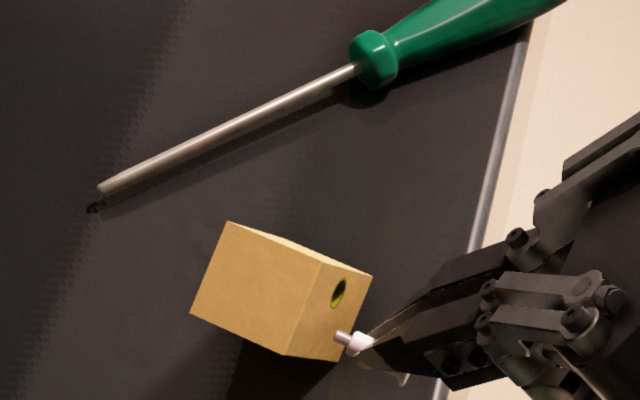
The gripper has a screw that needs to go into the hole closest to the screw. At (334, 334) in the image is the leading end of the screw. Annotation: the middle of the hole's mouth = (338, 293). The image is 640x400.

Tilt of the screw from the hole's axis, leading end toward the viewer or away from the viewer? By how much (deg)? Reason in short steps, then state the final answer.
Leading end at (334, 334)
10 mm back along its center line: (366, 349)
If it were straight, that would be at (365, 348)
The difference has a component of 2.4 px away from the viewer
At about 1.08 px/mm, that's 2.4 / 1.08 = 2.2 mm
Its tail end leans asin(2.2 / 10) = 13° that way, so its leading end points toward the viewer
=> 13° toward
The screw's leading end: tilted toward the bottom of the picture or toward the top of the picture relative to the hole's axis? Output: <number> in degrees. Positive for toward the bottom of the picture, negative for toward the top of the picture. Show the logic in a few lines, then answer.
Leading end at (334, 334)
10 mm back along its center line: (366, 349)
If it were straight, that would be at (365, 348)
The difference has a component of 0.3 px toward the bottom of the picture
At about 3.59 px/mm, that's 0.3 / 3.59 = 0.1 mm
Its tail end leans asin(0.1 / 10) = 1° that way, so its leading end points toward the top of the picture
=> -1
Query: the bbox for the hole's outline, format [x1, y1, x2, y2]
[331, 279, 345, 306]
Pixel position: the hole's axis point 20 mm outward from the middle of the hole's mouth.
(400, 320)
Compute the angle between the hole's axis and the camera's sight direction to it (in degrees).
71
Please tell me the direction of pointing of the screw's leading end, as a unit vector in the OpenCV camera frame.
[-0.91, -0.40, 0.14]
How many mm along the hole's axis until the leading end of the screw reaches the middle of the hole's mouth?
4.0 mm
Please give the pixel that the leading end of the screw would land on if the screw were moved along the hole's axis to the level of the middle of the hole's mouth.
(322, 329)
